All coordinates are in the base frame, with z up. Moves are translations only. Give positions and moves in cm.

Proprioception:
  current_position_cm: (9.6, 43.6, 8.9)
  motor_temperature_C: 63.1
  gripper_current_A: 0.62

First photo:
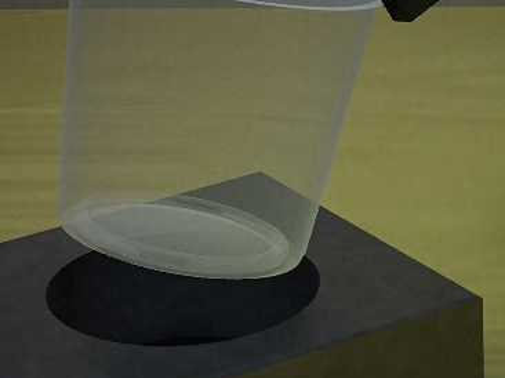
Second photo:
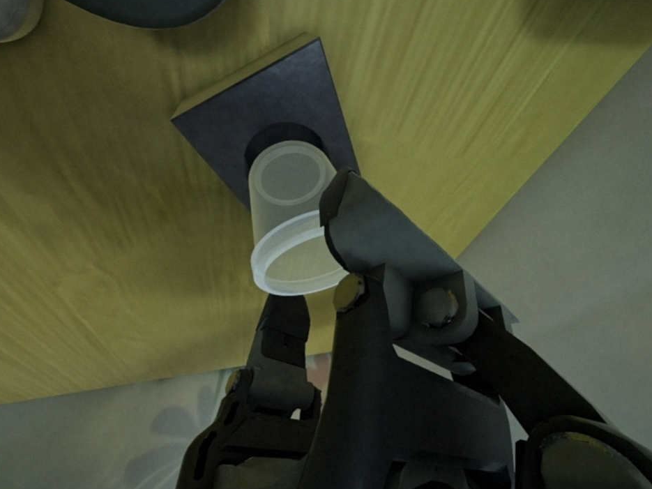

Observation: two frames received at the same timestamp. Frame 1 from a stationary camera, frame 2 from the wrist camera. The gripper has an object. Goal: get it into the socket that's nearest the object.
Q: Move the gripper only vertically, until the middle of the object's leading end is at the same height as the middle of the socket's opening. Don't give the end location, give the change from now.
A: (0.0, 0.0, -0.9)
